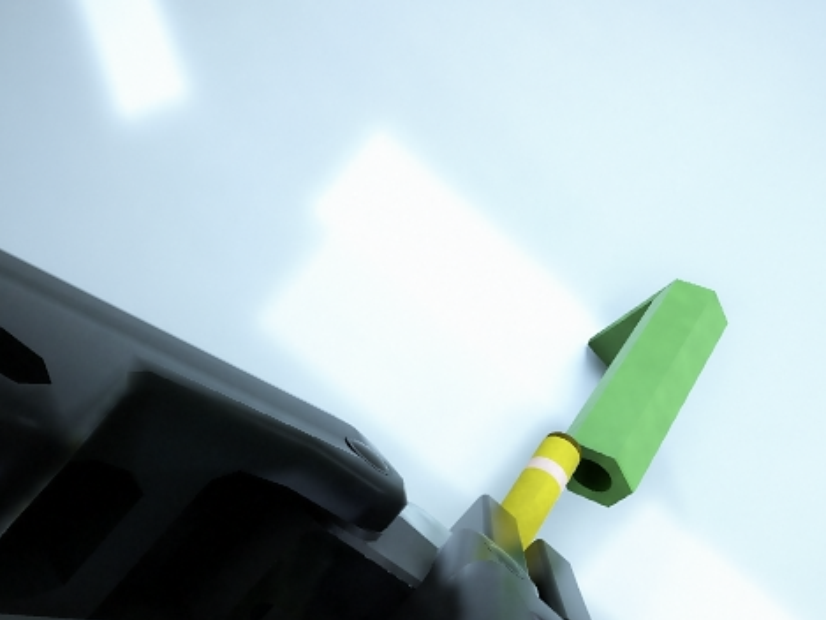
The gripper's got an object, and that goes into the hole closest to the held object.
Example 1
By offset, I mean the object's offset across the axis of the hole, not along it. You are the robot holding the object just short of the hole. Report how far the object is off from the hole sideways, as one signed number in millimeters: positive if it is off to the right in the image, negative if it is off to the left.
-7.1 mm

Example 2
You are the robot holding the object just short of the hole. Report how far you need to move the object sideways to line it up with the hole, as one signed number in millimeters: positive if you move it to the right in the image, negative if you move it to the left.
+7.1 mm

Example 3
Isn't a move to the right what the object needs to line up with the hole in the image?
Yes

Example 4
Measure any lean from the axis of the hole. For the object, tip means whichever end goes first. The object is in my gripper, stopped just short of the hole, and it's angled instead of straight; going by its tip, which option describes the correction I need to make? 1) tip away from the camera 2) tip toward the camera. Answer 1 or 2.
2

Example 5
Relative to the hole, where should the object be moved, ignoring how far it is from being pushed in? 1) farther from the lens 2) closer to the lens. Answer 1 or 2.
1
